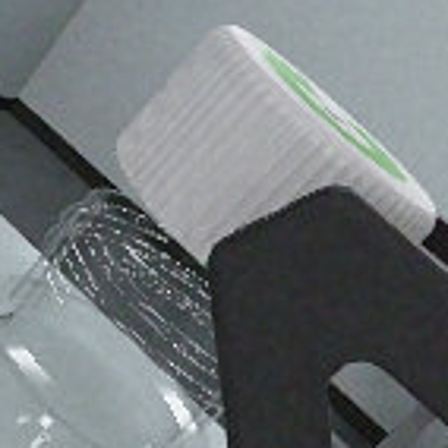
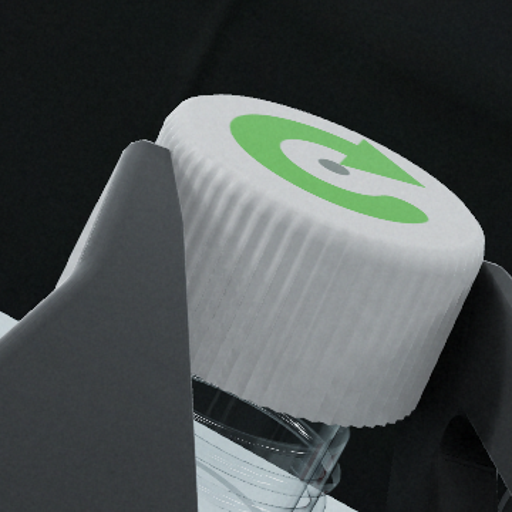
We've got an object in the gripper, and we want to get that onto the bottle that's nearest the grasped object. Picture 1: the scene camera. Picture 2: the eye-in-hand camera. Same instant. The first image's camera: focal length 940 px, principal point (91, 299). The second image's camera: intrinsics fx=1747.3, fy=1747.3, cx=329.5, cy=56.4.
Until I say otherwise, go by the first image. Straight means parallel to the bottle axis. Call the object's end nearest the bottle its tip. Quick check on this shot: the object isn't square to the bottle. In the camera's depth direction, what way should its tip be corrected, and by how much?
Toward the camera, 4°
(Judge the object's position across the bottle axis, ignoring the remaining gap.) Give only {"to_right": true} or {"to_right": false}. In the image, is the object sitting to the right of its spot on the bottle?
{"to_right": true}
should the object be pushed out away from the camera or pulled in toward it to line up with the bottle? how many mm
pulled in toward the camera, 1.5 mm
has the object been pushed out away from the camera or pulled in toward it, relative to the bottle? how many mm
pushed out away from the camera, 1.5 mm
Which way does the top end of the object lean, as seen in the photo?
Right
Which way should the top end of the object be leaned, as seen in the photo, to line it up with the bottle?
Left
